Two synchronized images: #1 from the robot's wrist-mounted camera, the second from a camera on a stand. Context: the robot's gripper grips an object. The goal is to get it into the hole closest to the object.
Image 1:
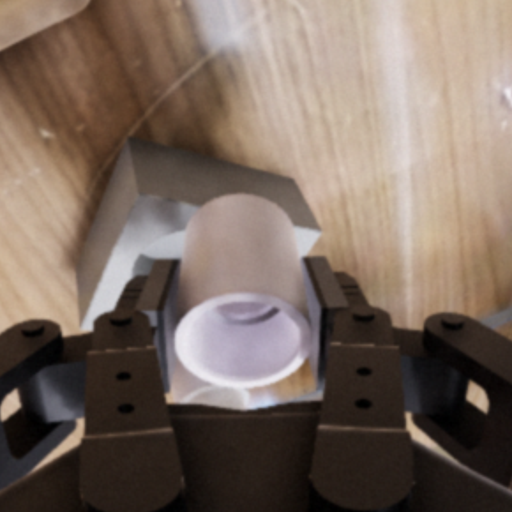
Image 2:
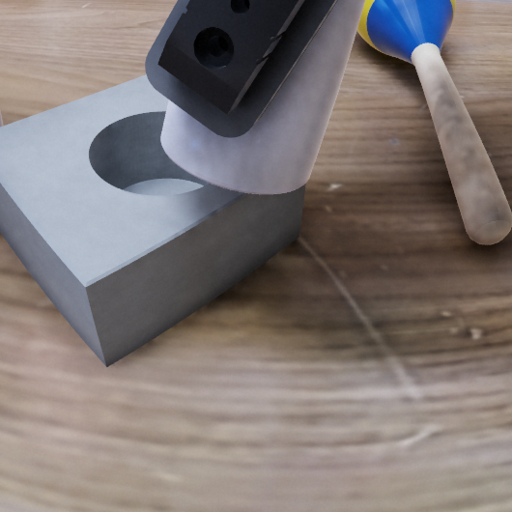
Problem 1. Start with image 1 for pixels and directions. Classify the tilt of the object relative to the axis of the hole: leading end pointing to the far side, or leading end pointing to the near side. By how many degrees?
11.3° to the far side
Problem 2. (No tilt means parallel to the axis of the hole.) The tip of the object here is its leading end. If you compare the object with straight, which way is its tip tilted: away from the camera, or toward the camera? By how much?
Away from the camera, 11.3 degrees
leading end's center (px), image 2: (235, 154)
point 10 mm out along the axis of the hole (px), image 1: (192, 292)
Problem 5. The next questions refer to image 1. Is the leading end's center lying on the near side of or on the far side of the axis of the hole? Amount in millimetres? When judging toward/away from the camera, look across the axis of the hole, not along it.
23.2 mm to the near side
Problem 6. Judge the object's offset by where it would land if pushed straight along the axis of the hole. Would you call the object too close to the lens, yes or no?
Yes
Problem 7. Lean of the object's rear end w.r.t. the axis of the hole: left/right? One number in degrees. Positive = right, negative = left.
-11.7
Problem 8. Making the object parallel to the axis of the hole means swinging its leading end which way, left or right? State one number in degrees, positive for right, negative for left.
-11.7
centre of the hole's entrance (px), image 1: (187, 271)
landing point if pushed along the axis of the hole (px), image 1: (227, 208)
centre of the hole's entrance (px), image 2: (160, 148)
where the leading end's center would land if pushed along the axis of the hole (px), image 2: (234, 206)
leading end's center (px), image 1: (239, 240)
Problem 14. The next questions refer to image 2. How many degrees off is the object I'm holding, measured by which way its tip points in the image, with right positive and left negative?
-13.5°
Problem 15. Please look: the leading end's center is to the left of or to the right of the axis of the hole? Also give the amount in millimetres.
18.2 mm right
